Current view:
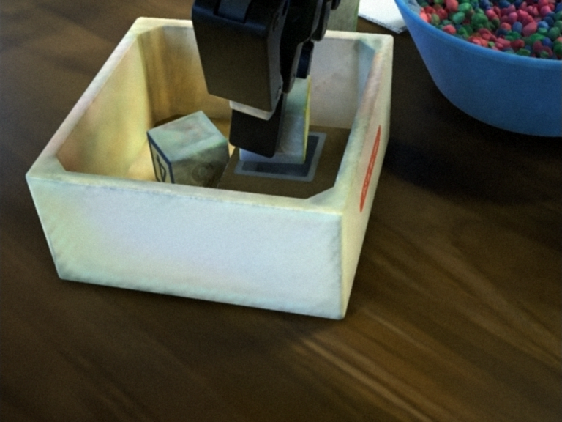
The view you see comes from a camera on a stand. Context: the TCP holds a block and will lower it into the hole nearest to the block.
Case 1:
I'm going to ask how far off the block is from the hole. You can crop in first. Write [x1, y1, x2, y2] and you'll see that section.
[200, 80, 340, 220]
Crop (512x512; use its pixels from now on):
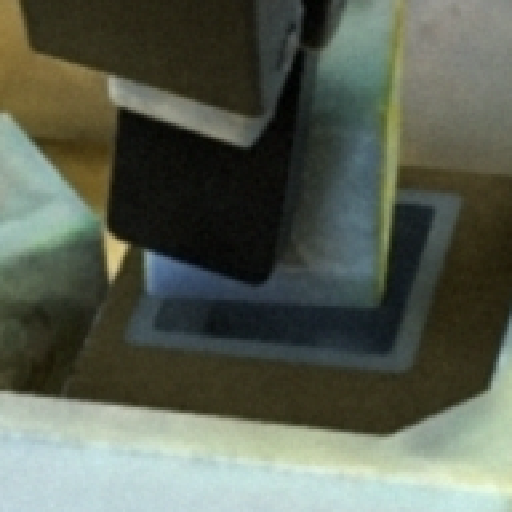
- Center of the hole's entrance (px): [296, 267]
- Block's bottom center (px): [274, 232]
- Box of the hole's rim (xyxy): [148, 184, 439, 356]
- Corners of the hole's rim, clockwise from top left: [210, 184], [439, 206], [389, 356], [148, 329]
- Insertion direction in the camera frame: [0.06, 0.74, 0.67]
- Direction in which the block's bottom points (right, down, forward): [0.01, 0.74, 0.67]
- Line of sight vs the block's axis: 52 degrees
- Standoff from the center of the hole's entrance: 2.3 mm
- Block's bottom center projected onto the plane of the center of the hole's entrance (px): [275, 247]
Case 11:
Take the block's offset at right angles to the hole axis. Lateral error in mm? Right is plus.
-2.5 mm
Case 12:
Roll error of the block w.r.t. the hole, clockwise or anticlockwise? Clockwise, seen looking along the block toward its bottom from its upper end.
Anticlockwise
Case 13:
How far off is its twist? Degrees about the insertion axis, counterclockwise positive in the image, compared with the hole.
+7
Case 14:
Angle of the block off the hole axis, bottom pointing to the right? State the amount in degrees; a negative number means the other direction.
-2
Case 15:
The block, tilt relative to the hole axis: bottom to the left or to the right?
Left
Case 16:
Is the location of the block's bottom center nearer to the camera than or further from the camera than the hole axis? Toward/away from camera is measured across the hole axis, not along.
Further
